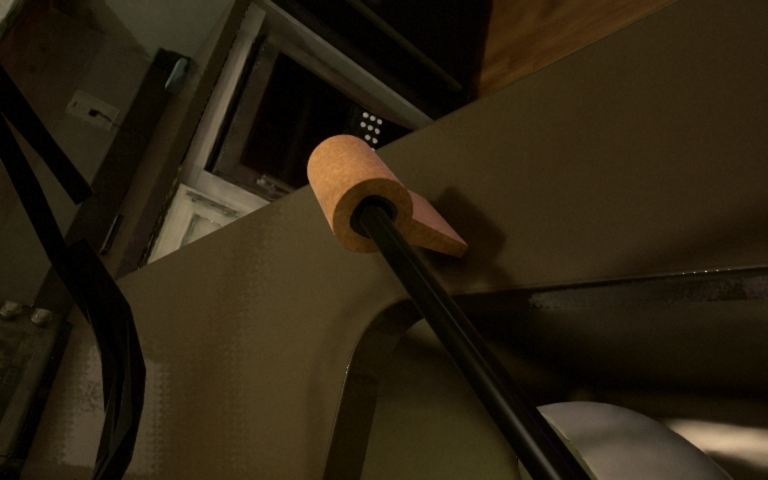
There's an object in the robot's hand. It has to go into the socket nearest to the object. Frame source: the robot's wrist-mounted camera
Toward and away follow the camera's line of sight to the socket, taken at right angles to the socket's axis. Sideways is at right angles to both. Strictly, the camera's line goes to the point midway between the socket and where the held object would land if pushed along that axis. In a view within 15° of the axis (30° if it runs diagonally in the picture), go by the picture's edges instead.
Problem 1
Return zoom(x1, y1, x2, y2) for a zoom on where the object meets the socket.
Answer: zoom(300, 130, 420, 250)
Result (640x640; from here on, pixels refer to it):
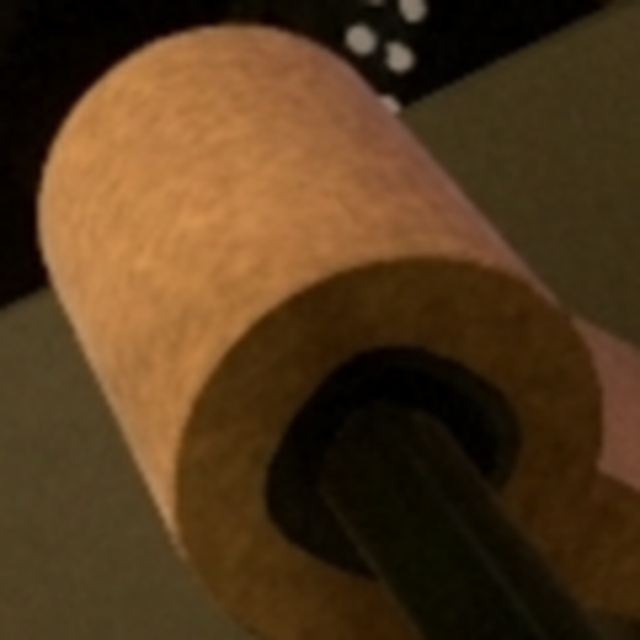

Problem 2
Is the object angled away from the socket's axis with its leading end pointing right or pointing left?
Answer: Left

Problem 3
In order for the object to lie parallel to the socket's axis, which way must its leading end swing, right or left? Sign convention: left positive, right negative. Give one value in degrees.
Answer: -1.6

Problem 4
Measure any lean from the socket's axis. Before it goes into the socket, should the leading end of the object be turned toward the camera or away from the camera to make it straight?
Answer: away

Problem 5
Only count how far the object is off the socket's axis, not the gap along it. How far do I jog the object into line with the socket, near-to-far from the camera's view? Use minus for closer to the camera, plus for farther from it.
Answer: +3.6 mm

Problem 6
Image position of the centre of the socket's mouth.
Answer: [394, 465]

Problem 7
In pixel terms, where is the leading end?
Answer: [378, 453]

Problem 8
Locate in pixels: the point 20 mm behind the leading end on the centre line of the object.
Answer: [503, 626]

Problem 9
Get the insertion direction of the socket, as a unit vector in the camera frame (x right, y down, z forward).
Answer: [-0.32, -0.50, 0.81]

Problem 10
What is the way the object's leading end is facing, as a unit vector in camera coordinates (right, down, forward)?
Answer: [-0.36, -0.51, 0.78]

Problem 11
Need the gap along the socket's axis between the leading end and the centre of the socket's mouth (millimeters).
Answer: 3.4 mm

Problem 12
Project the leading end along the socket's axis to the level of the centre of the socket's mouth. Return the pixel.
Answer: [362, 428]

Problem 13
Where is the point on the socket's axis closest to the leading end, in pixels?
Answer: [410, 491]

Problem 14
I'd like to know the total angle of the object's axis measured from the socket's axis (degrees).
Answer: 2.9°
